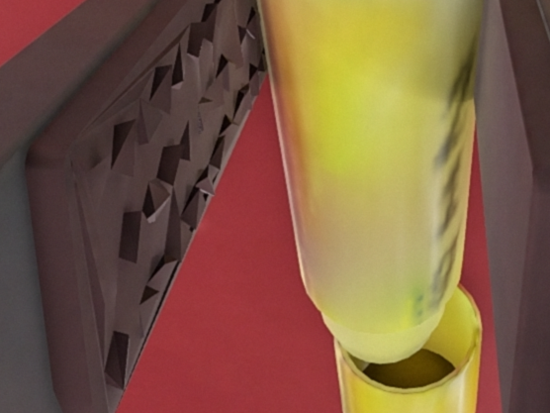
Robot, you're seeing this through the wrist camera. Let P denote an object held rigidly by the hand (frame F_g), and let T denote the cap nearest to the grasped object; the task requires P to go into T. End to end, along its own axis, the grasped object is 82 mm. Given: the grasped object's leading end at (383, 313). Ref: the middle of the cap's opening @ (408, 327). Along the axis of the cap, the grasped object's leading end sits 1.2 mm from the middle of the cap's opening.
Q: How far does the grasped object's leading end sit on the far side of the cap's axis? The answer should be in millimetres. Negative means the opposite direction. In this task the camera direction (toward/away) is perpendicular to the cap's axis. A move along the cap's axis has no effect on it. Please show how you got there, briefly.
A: Leading end at (383, 313), cap at (408, 327)
Gap along the axis ≈ 1.2 mm
Pushed straight in, it lands at (384, 317)
Its miss has a component of 11.7 px away from the camera
Scale that way ≈ 5.42 px/mm
Offset = 11.7 / 5.42 = 2.2 mm
So: 2.2

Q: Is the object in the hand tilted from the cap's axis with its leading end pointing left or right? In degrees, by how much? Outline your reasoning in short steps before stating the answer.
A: Leading end at (383, 313)
50 mm back along its center line: (376, 109)
If it were straight, that would be at (371, 86)
The difference has a component of 5.3 px right
At about 8.1 px/mm, that's 5.3 / 8.1 = 0.7 mm
Its tail end leans asin(0.7 / 50) = 1° that way, so its leading end points left
So: 1° left

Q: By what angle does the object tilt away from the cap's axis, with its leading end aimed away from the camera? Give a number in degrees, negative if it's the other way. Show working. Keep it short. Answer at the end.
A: If it were straight, the object would be seen about 33° from end-on
It's seen about 28° from end-on
Its tail end leans 33 - 28 = 5° towards the camera, so its leading end points away from the camera
So: 5
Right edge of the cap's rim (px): (472, 323)
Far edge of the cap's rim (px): (405, 272)
